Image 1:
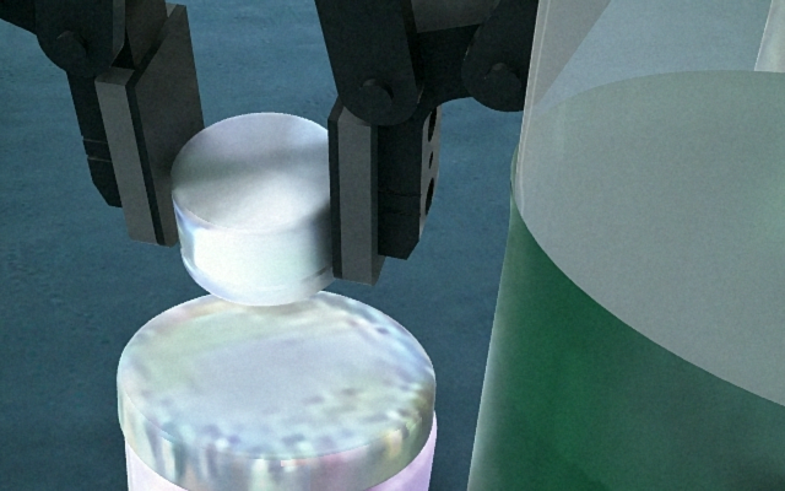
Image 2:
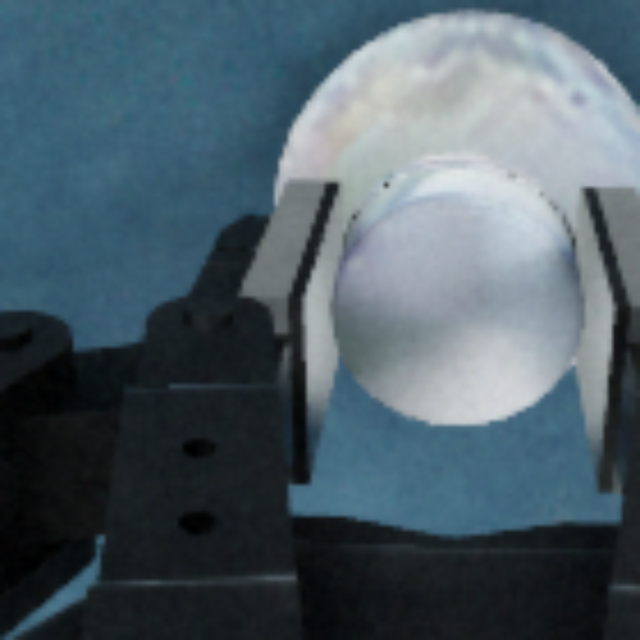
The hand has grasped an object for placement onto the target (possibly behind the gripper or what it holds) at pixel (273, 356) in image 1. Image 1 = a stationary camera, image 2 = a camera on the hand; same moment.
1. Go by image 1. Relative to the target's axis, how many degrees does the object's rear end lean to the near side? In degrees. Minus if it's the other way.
16
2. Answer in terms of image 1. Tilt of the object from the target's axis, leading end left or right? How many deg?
right, 5 degrees
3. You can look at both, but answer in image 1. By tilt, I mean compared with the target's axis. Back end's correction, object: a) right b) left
a
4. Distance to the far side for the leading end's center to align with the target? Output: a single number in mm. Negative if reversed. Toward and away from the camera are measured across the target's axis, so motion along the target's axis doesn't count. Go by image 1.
3.9
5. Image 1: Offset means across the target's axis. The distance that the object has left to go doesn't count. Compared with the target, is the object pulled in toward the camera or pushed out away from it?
Pulled in
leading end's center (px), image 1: (267, 247)
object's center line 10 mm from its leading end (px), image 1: (263, 205)
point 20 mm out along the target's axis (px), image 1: (276, 263)
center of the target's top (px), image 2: (462, 212)
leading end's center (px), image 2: (459, 257)
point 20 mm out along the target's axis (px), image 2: (463, 222)
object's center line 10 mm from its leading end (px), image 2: (458, 288)
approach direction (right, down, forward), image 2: [0.02, 0.00, 1.00]
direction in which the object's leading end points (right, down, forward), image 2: [0.04, -0.28, 0.96]
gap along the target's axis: 25.5 mm
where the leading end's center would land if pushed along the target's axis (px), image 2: (459, 240)
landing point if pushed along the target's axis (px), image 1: (264, 367)
